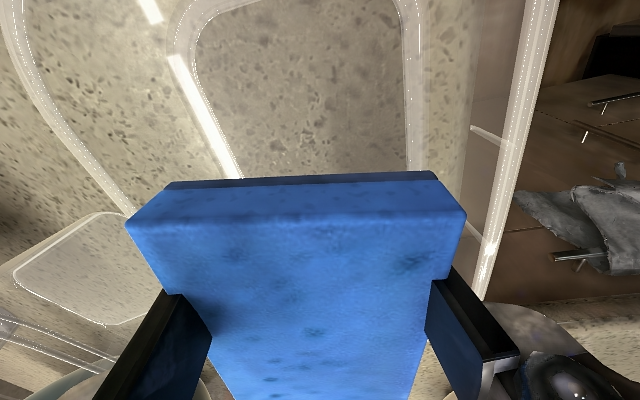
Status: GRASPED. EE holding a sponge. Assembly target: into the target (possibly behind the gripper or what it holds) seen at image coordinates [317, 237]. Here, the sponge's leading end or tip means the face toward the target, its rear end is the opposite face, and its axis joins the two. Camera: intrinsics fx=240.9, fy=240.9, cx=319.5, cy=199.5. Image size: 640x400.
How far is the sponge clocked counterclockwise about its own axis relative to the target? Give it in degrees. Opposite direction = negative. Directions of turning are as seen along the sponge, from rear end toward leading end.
-9.7

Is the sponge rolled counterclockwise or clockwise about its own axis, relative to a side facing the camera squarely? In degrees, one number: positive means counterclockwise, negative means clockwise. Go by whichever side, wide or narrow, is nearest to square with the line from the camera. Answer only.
7.0

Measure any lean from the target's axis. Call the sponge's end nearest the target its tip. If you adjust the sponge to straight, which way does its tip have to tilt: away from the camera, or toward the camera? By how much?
Toward the camera, 2.5 degrees

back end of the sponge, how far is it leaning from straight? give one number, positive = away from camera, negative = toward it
-2.5°

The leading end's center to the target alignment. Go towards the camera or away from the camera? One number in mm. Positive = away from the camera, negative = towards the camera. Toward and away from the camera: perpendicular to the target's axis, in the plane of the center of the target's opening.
-24.9

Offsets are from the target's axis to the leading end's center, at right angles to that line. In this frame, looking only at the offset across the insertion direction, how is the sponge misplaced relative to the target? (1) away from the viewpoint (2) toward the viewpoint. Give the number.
1
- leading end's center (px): (312, 299)
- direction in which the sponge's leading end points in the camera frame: [0.04, -0.54, 0.84]
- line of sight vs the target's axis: 44.0°
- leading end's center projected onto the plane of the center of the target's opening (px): (314, 279)
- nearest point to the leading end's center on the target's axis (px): (316, 256)
